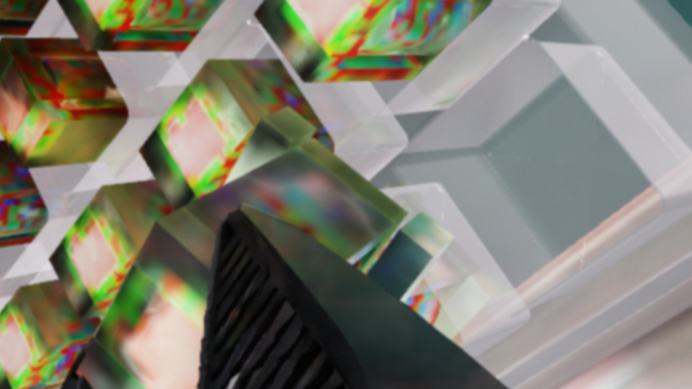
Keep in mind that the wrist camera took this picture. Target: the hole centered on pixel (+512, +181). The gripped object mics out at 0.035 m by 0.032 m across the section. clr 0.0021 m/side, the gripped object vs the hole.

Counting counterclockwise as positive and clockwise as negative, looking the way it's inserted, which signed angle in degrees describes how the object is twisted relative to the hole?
12°
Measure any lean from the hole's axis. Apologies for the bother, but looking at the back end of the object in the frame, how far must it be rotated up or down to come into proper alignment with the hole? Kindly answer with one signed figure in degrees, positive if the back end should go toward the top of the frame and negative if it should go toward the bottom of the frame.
+13°
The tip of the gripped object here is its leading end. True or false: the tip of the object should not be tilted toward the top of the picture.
True
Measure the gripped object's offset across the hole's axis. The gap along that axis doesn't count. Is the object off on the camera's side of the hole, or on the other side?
the other side
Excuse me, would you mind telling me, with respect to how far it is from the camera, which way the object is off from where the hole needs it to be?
Too far from the camera
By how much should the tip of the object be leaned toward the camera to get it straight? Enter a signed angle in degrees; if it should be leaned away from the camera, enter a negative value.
7°
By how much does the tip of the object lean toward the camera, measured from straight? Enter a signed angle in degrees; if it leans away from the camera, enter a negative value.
-7°
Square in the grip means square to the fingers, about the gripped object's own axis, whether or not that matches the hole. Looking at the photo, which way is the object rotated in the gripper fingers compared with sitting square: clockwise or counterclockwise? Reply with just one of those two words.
counterclockwise
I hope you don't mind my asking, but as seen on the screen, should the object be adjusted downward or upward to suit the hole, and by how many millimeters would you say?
Upward, 2.3 mm
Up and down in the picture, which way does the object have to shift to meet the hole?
Up
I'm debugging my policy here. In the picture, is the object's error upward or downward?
Downward
